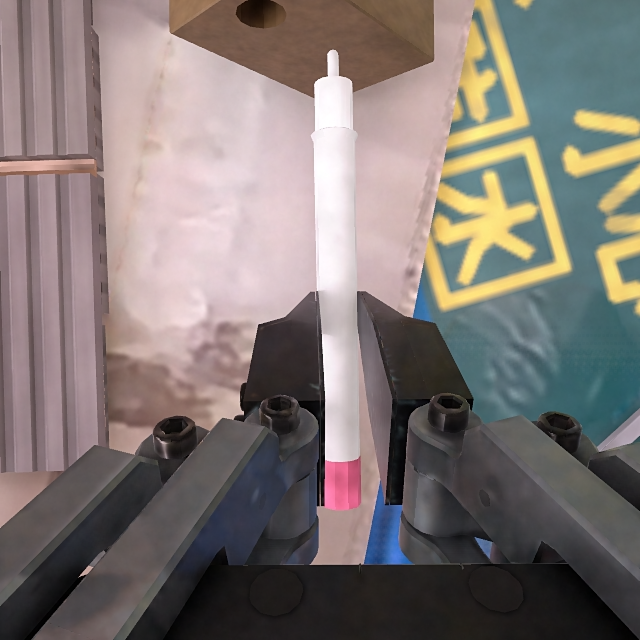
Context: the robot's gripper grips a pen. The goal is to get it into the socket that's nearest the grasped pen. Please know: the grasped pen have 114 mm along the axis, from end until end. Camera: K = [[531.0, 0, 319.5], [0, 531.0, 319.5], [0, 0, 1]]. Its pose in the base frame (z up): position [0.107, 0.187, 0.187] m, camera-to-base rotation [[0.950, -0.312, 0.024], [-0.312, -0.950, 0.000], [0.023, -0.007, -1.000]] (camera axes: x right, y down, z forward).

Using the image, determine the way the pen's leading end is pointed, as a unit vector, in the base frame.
[0.29, 0.96, 0.03]
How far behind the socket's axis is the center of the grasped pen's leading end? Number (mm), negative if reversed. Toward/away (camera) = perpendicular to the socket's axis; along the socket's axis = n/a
2.0
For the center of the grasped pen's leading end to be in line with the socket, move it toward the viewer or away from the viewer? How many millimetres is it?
2.0 mm toward
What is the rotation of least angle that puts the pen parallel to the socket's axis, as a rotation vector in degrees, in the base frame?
[-2, 0, -1]
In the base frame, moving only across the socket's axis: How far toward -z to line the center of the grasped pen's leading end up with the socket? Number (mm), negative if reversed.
-2.2
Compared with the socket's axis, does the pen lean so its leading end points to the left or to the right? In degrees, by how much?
0.5 deg left
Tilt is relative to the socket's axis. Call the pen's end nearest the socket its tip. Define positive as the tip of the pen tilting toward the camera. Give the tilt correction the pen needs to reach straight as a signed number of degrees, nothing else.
-1.6
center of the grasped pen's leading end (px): (332, 50)
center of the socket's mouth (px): (261, 14)
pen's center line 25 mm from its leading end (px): (334, 150)
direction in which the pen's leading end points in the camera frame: [-0.02, -1.00, -0.02]
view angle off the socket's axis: 59.8 deg
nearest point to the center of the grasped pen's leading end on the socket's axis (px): (261, 45)
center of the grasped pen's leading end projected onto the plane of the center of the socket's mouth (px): (332, 19)
